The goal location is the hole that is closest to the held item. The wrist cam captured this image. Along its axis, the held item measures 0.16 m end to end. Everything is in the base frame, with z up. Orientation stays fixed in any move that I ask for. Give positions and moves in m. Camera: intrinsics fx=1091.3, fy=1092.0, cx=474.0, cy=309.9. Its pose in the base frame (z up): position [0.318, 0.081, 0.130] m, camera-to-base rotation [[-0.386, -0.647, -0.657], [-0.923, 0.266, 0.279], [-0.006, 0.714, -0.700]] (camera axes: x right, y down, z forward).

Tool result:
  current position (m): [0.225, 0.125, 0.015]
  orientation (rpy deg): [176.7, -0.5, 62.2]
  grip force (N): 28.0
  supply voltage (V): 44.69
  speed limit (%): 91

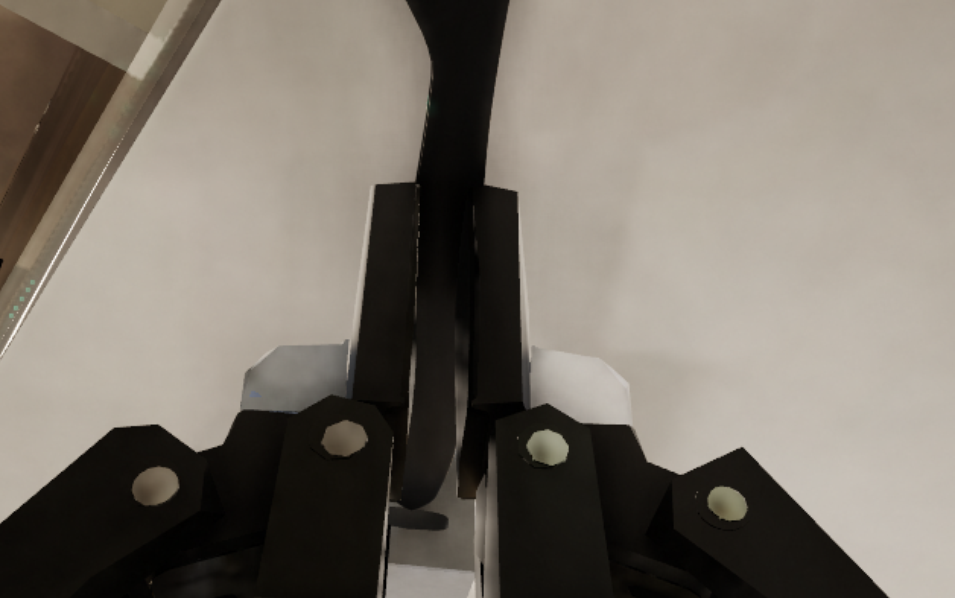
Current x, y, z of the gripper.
[0.225, 0.125, 0.015]

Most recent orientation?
[176.7, -0.5, 62.2]
